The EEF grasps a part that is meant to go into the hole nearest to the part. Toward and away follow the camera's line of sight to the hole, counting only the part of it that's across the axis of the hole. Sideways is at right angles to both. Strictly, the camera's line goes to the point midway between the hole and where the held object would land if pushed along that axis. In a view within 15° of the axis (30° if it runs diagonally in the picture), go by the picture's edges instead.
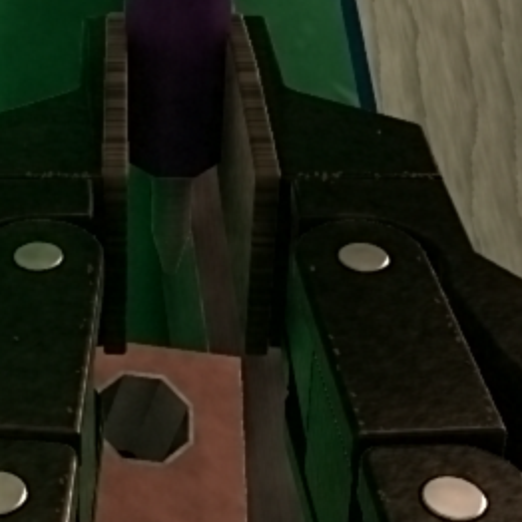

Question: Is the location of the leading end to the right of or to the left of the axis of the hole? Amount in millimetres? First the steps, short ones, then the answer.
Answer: Leading end at [169, 270], hole at [142, 417]
Gap along the axis ≈ 31.5 mm
Pushed straight in, it lands at [118, 403]
Its miss has a component of 27.9 px to the left
Scale that way ≈ 7.58 px/mm
Offset = 27.9 / 7.58 = 3.7 mm
Final answer: 3.7 mm left
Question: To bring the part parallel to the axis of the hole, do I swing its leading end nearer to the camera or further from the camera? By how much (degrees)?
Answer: 11° further
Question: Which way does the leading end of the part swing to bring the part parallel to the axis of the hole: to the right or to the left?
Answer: left
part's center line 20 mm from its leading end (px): [173, 130]
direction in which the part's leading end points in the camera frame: [0.03, 0.83, 0.55]
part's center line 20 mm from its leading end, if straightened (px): [210, 165]
